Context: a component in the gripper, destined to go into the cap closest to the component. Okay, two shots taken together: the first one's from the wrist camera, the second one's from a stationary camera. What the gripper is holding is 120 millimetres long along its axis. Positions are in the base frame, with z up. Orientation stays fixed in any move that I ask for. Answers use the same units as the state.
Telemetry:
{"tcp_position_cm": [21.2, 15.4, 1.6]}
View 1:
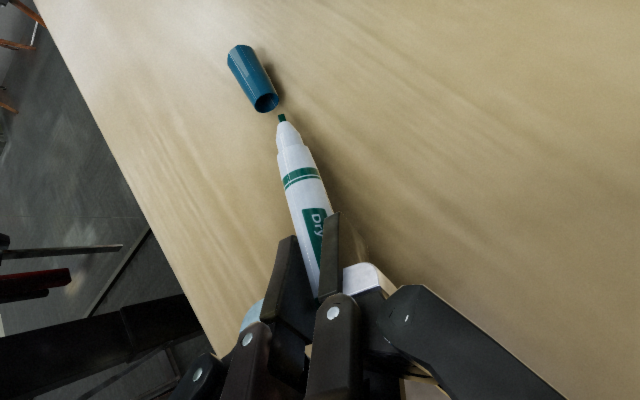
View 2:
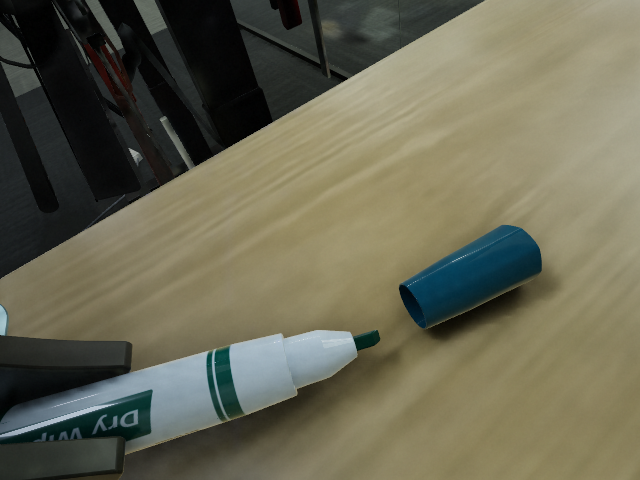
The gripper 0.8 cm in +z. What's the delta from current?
[0.0, 0.0, 0.8]
